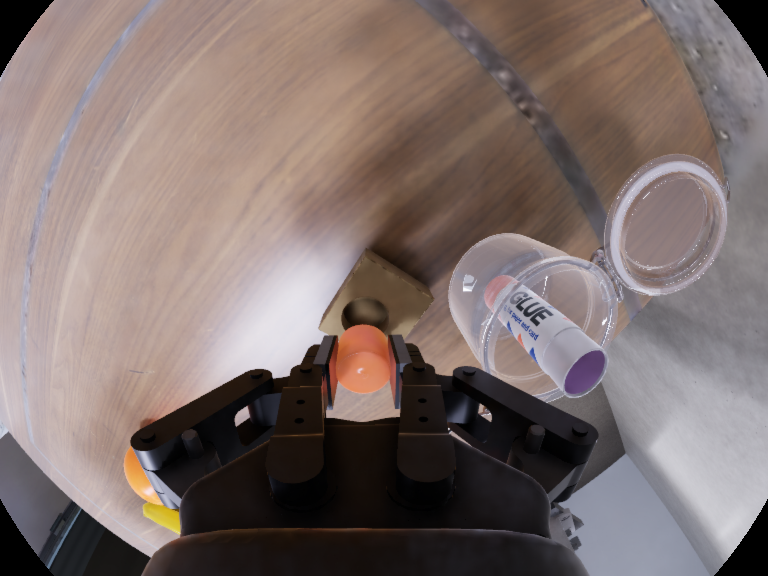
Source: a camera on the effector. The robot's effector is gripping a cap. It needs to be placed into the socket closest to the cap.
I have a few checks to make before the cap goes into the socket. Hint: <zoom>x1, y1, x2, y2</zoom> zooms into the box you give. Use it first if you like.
<zoom>310, 250, 450, 390</zoom>
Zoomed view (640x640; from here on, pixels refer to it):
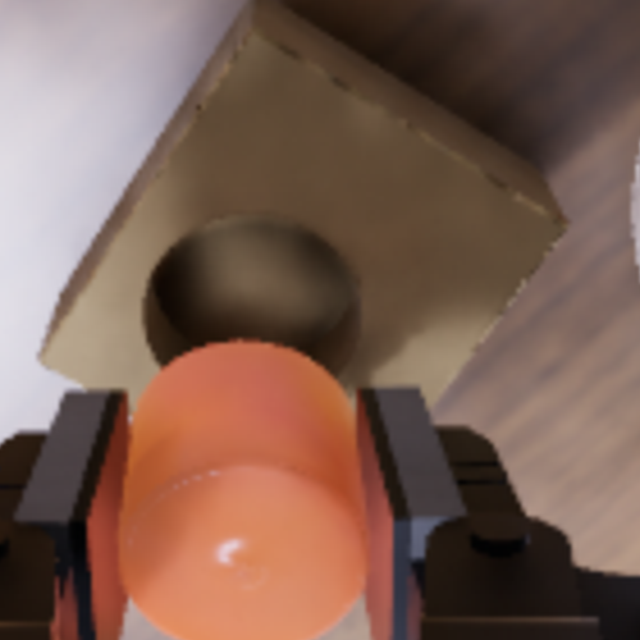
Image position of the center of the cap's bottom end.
(244, 440)
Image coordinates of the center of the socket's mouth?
(252, 317)
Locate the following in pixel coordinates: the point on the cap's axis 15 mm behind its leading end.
(243, 512)
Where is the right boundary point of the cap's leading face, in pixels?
(357, 443)
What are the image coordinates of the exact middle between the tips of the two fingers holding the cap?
(244, 492)
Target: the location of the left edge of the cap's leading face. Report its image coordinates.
(130, 437)
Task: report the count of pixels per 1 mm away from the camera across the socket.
7.0
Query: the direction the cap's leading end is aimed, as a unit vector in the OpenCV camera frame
[-0.06, -0.35, 0.93]
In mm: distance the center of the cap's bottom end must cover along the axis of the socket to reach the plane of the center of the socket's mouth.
18 mm
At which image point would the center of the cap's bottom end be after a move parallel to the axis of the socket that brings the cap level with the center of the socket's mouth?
(246, 372)
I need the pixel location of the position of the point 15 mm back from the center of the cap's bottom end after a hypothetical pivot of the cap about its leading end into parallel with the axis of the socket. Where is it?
(242, 509)
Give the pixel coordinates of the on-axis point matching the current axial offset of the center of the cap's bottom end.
(250, 382)
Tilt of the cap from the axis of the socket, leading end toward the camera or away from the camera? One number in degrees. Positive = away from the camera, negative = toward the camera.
-1
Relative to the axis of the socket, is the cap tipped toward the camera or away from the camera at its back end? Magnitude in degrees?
1 degree away
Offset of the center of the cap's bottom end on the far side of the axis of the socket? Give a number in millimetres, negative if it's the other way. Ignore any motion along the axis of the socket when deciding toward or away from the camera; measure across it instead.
8
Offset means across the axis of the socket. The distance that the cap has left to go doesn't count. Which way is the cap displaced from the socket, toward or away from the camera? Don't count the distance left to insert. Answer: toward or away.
away
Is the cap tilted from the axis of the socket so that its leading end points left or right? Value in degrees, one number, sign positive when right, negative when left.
-1
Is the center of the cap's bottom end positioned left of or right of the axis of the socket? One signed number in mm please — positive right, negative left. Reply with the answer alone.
-1
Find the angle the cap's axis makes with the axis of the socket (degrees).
2
